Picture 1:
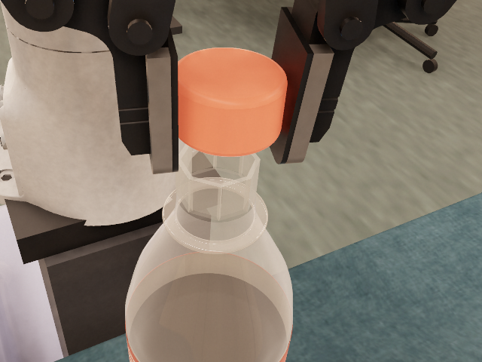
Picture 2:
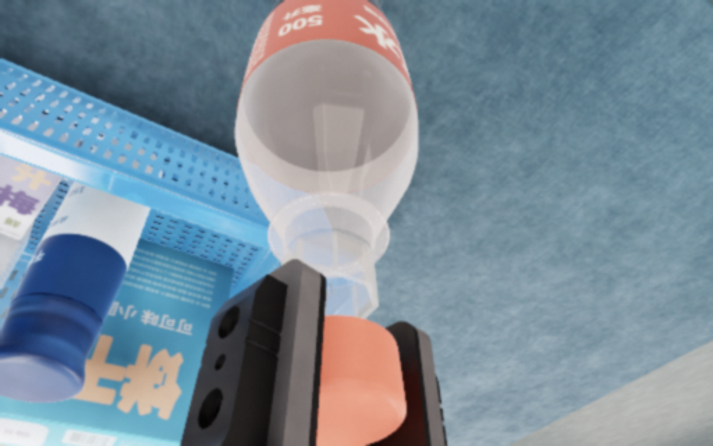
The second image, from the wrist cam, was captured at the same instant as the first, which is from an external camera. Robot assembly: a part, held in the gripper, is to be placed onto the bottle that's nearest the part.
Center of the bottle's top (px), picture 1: [218, 159]
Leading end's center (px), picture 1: [226, 126]
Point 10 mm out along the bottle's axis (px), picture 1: [220, 130]
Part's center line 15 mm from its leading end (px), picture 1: [229, 77]
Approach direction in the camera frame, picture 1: [-0.08, 0.75, 0.66]
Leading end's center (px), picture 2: [332, 350]
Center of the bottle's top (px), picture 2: [329, 303]
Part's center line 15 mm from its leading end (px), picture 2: [334, 415]
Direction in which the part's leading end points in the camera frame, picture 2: [-0.07, -0.69, 0.72]
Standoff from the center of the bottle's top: 0.0117 m
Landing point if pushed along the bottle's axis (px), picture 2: [331, 307]
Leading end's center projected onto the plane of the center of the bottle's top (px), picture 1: [224, 160]
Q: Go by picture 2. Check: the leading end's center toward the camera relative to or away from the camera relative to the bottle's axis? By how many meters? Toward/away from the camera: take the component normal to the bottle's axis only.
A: Away, 0.0016 m
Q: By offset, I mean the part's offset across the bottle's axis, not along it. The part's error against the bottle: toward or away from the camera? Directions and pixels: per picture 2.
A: Away
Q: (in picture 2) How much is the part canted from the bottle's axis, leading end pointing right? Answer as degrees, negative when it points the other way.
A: -1
